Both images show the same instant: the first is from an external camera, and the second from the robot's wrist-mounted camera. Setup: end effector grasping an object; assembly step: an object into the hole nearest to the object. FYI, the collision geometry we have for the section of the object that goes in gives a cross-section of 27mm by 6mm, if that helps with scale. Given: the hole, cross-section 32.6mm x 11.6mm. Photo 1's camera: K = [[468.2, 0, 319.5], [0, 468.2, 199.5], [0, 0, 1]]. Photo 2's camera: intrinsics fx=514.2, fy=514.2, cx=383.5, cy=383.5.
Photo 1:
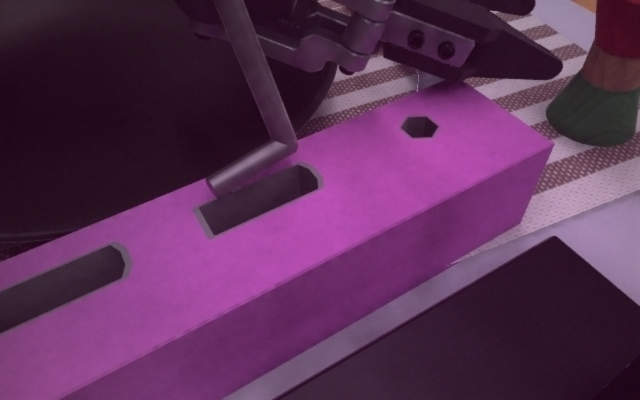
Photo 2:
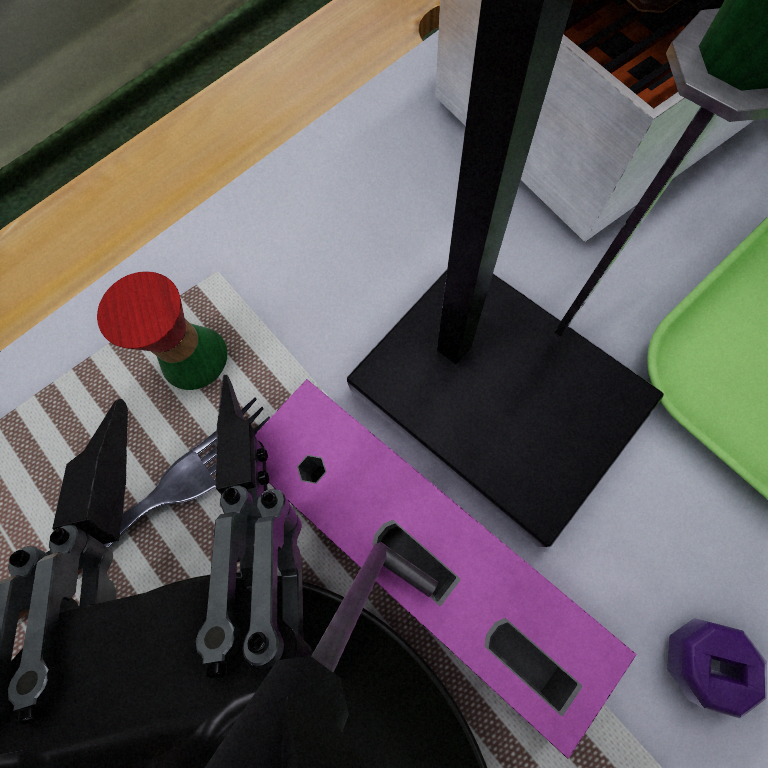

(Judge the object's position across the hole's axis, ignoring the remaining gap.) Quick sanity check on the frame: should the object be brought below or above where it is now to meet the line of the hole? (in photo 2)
Above
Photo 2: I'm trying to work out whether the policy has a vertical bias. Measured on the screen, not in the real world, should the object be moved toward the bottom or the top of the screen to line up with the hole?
Top
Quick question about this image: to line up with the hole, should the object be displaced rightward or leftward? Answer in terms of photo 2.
It should be displaced rightward.
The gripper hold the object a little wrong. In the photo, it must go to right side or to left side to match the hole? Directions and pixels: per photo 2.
Right side
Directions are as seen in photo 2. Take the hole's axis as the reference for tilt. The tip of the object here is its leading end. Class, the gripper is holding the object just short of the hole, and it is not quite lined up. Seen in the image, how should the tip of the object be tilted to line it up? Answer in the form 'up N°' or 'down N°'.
down 19°
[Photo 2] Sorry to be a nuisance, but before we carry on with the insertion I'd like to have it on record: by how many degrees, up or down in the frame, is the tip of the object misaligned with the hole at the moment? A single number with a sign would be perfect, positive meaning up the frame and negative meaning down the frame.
+19°
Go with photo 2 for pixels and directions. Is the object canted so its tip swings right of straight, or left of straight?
Right
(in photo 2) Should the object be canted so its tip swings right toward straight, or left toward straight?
Left
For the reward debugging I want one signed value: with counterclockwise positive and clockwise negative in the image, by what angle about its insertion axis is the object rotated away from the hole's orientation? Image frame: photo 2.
6°
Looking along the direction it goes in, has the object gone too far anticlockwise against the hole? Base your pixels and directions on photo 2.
Yes
